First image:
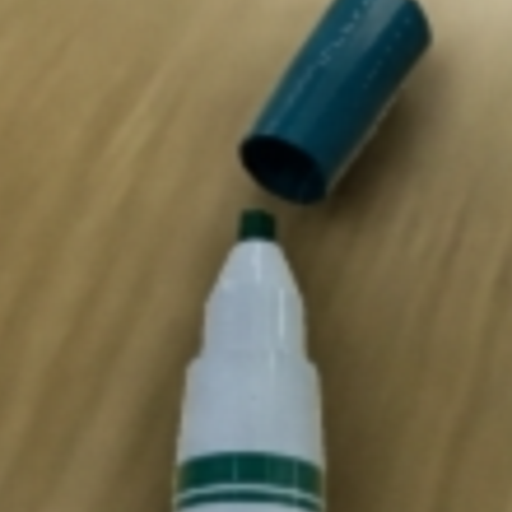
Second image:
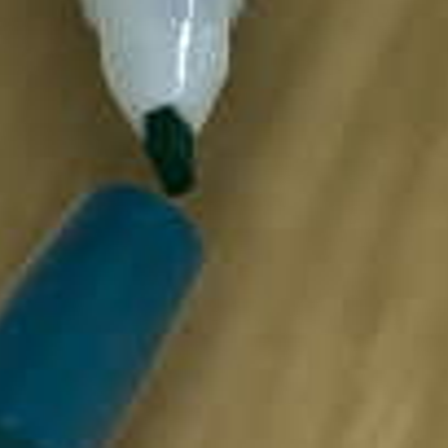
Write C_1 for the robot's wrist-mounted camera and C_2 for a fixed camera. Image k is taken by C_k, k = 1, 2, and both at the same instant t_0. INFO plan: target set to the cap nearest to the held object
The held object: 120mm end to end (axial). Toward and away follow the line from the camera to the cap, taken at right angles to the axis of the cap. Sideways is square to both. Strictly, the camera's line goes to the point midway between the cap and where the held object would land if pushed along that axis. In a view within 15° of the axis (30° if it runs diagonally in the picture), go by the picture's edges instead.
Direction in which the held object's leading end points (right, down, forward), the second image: [0.01, 0.71, -0.70]
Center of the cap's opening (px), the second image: (138, 241)
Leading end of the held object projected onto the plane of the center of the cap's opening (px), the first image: (281, 167)
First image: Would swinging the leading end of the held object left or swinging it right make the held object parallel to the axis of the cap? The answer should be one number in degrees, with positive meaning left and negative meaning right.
-25
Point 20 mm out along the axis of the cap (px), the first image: (211, 280)
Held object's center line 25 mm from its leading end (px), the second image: (167, 1)
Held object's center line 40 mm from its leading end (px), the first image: (244, 500)
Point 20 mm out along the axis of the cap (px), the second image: (224, 110)
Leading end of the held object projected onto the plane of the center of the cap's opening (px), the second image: (141, 237)
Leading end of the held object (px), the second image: (175, 185)
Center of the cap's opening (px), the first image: (282, 170)
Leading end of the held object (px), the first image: (254, 208)
